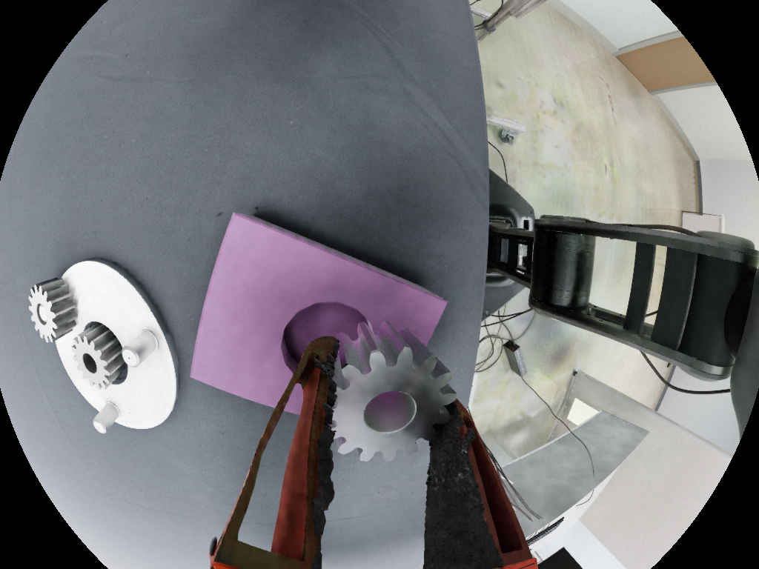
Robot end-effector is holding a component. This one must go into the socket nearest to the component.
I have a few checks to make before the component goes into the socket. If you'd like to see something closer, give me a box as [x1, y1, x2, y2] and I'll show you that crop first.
[180, 200, 470, 490]
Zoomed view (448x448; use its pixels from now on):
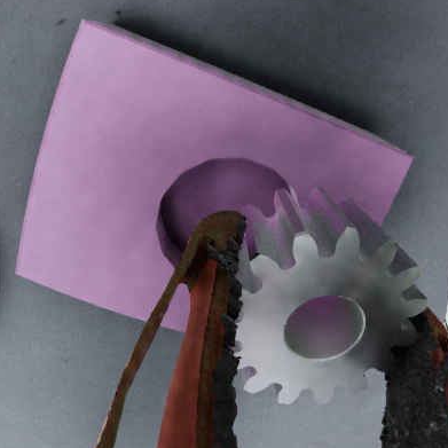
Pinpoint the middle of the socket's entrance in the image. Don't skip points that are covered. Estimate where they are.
[230, 228]
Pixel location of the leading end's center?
[300, 269]
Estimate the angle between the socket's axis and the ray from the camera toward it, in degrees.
26°
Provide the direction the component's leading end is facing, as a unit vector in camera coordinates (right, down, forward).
[-0.20, -0.16, 0.97]
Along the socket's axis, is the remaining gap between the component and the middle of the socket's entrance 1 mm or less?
no
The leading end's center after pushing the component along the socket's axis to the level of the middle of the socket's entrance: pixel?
[274, 211]
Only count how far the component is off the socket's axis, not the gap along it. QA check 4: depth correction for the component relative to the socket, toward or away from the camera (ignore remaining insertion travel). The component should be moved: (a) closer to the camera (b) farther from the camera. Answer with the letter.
b
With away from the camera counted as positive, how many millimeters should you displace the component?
1.3 mm
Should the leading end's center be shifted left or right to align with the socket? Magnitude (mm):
left, 14.9 mm
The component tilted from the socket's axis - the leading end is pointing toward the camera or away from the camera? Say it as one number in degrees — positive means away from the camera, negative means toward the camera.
3
